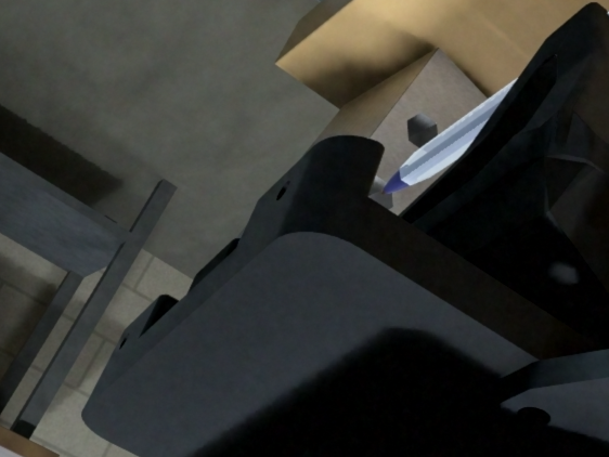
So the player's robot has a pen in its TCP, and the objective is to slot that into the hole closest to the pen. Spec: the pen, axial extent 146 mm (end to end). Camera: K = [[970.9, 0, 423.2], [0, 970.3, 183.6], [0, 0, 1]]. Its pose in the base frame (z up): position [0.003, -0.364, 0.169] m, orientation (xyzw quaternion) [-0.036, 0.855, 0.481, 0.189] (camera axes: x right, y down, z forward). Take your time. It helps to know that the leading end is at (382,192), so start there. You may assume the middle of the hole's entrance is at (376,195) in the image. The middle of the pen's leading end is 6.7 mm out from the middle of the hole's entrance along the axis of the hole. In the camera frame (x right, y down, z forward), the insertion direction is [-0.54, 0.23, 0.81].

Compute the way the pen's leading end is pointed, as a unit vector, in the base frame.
[0.63, 0.77, 0.12]
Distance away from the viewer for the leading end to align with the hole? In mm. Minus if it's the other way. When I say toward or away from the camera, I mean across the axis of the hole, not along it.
2.2
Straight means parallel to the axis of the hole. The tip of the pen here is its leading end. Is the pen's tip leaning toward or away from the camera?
It's leaning toward the camera.
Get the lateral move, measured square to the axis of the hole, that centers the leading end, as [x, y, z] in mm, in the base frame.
[-1.0, 0.9, -1.8]
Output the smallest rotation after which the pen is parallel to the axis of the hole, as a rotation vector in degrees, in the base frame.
[-5, 5, -4]
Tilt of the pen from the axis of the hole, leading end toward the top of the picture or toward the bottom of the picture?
Down
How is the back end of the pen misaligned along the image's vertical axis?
Tilted up
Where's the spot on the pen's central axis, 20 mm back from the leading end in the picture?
(423,164)
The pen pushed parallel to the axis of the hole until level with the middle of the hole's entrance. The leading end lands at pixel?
(369,198)
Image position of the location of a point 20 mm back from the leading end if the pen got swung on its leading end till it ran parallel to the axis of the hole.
(424,174)
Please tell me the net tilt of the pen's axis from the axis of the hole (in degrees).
8°
